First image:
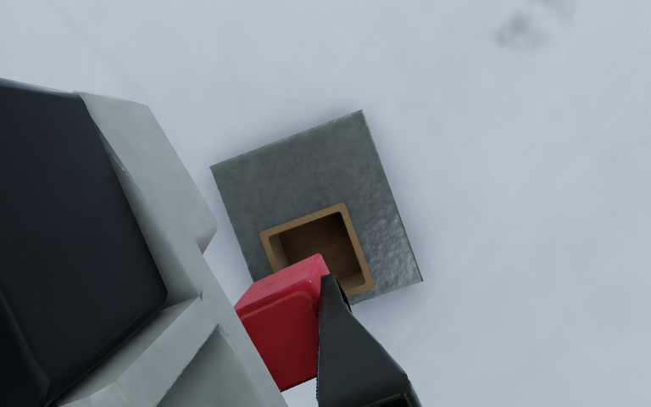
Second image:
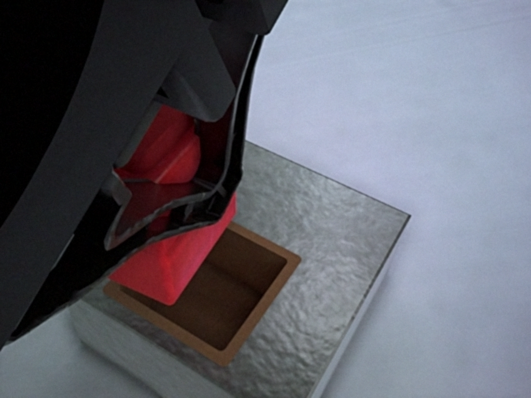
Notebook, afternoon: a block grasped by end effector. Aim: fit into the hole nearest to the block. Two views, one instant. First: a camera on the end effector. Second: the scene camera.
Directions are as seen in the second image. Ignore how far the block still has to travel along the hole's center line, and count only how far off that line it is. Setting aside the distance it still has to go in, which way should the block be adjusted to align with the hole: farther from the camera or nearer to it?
Farther
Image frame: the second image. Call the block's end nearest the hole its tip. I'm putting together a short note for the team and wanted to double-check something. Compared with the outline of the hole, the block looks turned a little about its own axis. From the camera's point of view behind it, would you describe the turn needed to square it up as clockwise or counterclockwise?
Clockwise
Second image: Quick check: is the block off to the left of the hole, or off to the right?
It's off to the left.
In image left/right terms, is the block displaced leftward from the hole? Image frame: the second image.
Yes
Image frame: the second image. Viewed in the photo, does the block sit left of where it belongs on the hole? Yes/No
Yes
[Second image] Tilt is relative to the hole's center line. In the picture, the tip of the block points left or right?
right
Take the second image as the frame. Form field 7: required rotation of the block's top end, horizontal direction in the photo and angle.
Right, 3°
